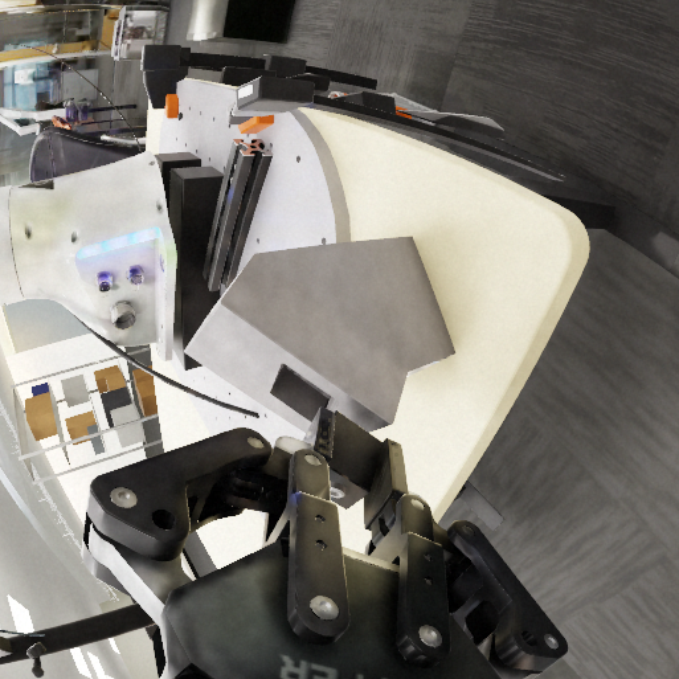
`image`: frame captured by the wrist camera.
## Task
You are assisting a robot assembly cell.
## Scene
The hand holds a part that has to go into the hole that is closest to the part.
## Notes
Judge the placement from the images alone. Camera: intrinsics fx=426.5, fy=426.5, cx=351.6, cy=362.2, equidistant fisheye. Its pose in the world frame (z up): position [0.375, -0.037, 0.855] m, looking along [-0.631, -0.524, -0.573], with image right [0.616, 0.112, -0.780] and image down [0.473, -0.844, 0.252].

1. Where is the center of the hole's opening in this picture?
[301, 397]

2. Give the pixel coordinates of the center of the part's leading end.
[349, 438]

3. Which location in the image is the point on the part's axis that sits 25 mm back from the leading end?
[333, 488]

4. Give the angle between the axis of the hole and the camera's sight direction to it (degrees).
61 degrees

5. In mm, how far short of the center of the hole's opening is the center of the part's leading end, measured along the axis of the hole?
10 mm

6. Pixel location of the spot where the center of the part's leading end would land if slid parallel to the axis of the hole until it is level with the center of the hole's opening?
[356, 419]

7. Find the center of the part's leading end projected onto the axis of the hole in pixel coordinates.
[293, 416]

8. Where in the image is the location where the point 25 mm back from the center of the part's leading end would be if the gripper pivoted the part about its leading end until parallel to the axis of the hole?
[331, 490]

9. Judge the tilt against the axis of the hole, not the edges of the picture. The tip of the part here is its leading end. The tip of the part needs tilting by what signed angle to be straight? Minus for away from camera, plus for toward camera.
+7°

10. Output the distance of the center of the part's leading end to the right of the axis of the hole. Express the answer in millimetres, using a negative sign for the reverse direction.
26

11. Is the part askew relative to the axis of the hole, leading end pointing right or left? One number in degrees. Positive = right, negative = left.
-1

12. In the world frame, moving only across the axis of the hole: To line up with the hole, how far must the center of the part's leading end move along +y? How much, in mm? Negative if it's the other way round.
6

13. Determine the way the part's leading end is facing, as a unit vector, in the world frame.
[-0.60, 0.26, -0.75]

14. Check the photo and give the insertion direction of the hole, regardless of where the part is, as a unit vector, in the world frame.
[-0.55, 0.36, -0.75]
